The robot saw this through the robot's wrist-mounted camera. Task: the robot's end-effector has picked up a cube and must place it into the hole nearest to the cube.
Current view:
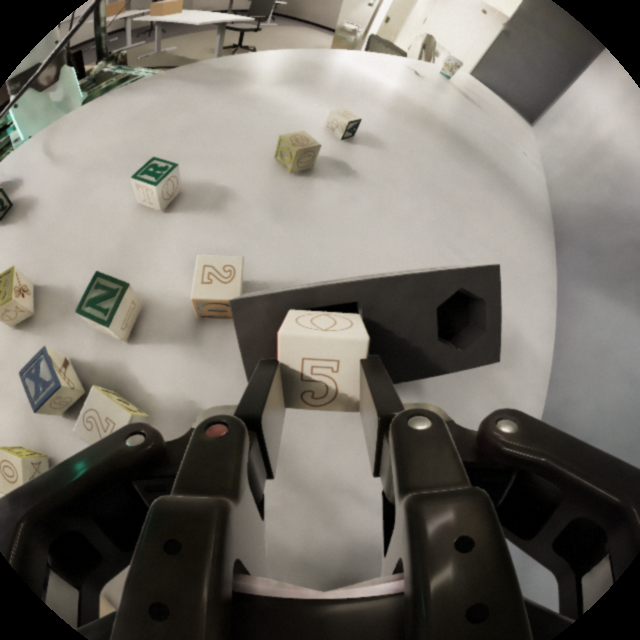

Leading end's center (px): [322, 343]
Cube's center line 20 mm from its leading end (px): [321, 363]
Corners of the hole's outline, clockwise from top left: [286, 311], [360, 301], [368, 368], [299, 377]
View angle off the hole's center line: 17°
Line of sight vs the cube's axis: 22°
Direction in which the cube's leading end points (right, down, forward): [0.03, -0.29, 0.96]
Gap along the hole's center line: 3.2 mm
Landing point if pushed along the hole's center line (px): [322, 341]
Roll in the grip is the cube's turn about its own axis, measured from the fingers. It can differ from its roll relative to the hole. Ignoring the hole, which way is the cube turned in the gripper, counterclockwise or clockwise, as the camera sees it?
It's turned clockwise in the gripper.
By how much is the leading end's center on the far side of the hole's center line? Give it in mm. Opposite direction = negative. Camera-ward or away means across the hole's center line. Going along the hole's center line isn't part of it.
0.3
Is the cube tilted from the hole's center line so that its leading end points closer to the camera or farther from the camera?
Closer
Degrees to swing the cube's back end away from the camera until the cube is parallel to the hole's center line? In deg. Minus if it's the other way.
-4
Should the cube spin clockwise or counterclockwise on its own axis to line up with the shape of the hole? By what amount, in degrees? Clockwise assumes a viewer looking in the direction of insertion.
12° counterclockwise
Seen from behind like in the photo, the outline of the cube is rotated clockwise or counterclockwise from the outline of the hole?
clockwise
